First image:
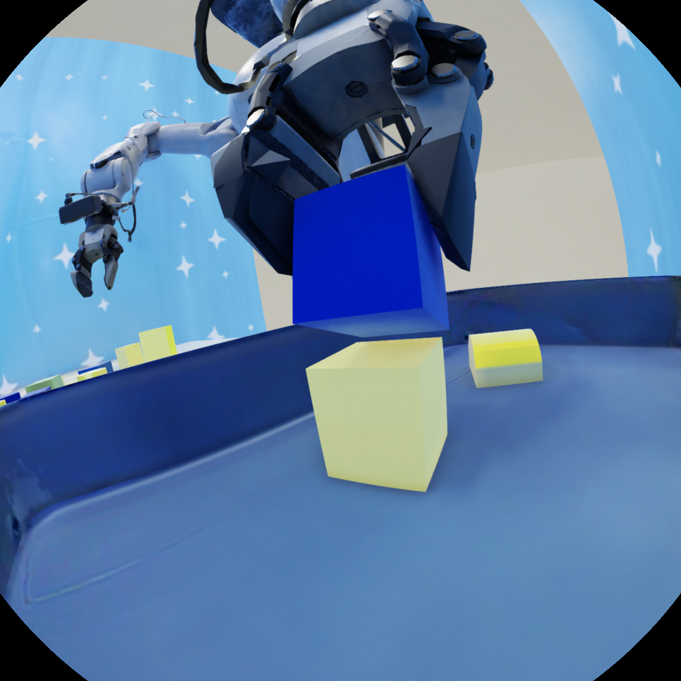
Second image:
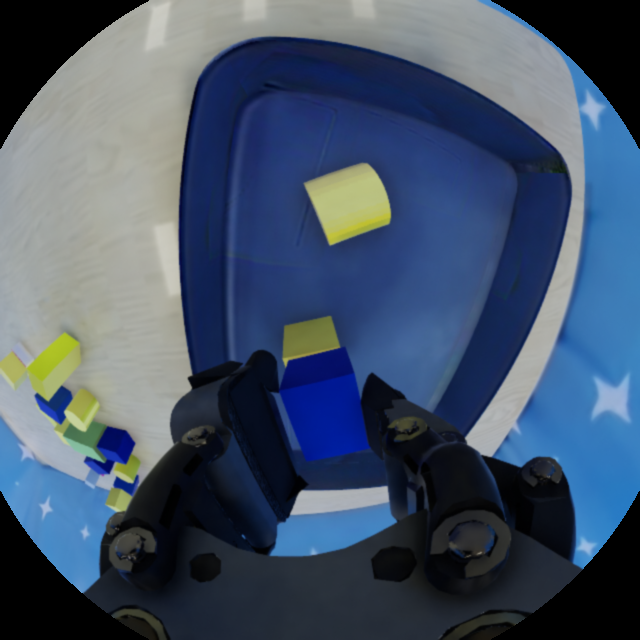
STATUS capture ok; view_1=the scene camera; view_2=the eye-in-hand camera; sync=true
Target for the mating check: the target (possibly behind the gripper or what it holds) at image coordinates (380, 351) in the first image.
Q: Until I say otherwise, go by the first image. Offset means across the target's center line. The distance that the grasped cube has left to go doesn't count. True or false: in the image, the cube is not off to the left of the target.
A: True
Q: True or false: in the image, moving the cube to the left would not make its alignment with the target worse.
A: True
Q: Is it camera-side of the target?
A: Yes.
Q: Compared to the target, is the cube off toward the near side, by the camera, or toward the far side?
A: Toward the near side, 3.7 mm.
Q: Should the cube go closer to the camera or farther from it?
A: Farther
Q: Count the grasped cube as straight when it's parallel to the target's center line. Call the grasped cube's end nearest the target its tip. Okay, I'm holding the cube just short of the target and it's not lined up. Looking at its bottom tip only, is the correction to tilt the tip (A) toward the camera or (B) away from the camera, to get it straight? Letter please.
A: B
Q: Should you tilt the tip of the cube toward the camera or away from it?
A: away
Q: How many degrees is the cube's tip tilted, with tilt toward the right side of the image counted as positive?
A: -6°
